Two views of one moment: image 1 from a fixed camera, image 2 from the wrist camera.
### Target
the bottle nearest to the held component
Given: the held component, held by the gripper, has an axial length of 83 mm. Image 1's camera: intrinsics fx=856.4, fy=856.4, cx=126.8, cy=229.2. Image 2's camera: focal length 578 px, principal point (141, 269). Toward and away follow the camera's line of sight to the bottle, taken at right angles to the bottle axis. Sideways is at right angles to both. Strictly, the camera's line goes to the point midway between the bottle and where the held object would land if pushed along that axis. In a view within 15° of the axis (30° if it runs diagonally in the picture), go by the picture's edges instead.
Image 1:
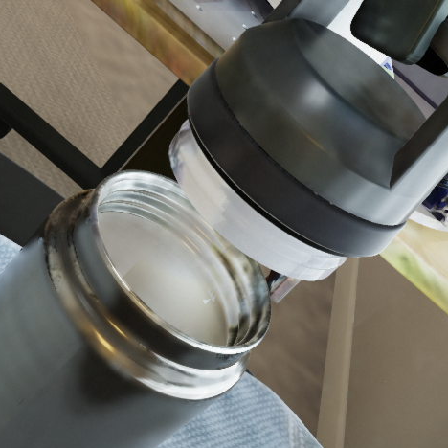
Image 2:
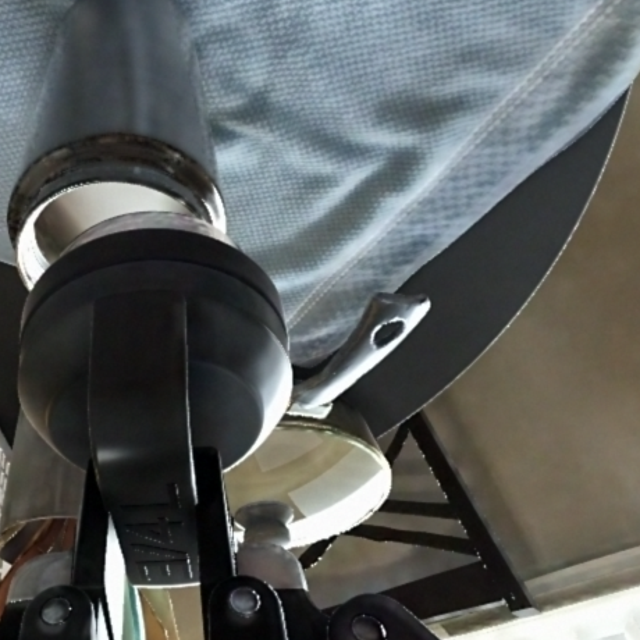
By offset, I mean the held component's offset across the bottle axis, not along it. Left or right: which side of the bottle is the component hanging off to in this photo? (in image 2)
right
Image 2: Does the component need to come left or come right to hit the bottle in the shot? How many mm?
Left, 12.8 mm
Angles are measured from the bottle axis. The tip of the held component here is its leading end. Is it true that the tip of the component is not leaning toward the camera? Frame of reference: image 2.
Yes
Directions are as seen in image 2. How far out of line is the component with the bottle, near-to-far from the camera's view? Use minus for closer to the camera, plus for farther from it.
-6.3 mm
